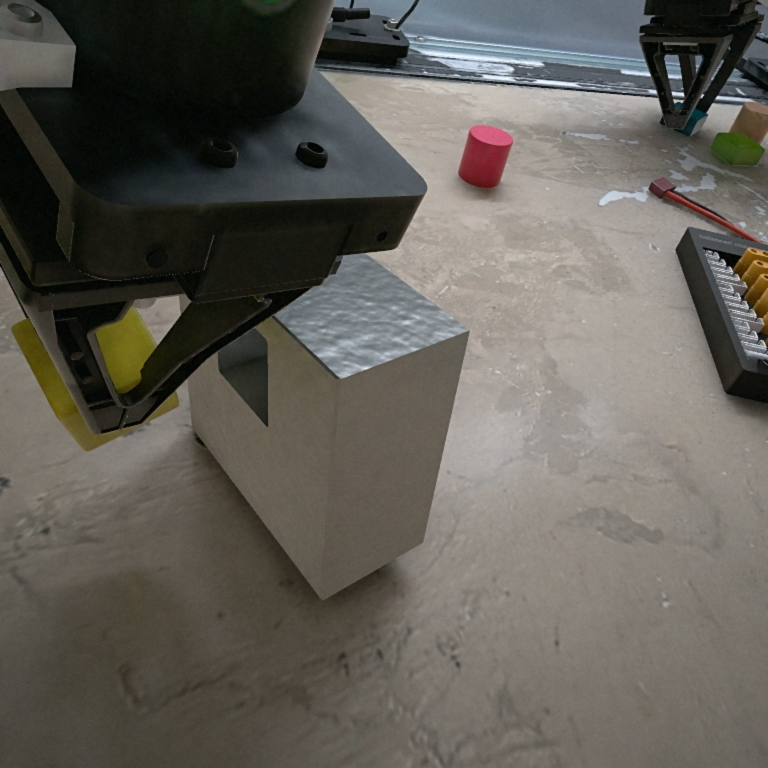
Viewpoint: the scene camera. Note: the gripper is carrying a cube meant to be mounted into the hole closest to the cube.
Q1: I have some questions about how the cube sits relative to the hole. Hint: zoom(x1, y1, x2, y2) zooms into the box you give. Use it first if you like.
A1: zoom(0, 140, 350, 490)
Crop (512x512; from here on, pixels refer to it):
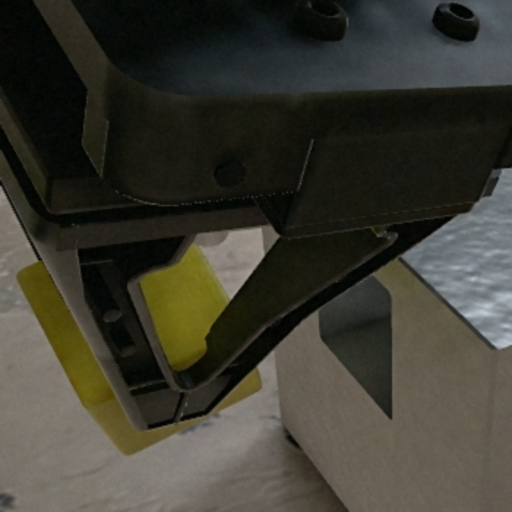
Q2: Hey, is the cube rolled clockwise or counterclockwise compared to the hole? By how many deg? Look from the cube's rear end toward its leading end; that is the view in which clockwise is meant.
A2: clockwise, 25 degrees
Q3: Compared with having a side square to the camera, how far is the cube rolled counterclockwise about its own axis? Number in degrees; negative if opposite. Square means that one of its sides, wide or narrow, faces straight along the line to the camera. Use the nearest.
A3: 27
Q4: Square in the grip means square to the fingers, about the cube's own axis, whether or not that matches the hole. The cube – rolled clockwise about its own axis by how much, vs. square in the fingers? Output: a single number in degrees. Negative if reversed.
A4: 10
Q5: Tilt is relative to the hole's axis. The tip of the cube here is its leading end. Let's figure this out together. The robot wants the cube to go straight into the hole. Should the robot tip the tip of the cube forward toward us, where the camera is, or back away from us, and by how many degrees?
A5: Back away from us, 10 degrees.
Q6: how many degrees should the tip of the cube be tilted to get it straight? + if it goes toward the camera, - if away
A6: -10°
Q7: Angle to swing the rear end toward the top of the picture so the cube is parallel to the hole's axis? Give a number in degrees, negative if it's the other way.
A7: 8
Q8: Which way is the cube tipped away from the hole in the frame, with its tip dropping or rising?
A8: rising
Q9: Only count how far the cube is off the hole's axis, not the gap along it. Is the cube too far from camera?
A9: Yes
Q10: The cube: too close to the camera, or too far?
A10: Too far
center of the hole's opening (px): (352, 318)
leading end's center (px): (222, 300)
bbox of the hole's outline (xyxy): [311, 213, 392, 422]
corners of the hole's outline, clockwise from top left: (311, 213), (391, 293), (392, 422), (319, 337)
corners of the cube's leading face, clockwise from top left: (173, 202), (249, 330), (266, 390), (199, 276)
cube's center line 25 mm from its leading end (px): (96, 358)
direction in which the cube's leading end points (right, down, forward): [0.82, -0.45, 0.35]
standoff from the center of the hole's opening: 20 mm
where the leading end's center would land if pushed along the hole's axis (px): (318, 272)
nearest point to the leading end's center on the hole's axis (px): (254, 349)
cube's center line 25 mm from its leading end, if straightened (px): (89, 339)
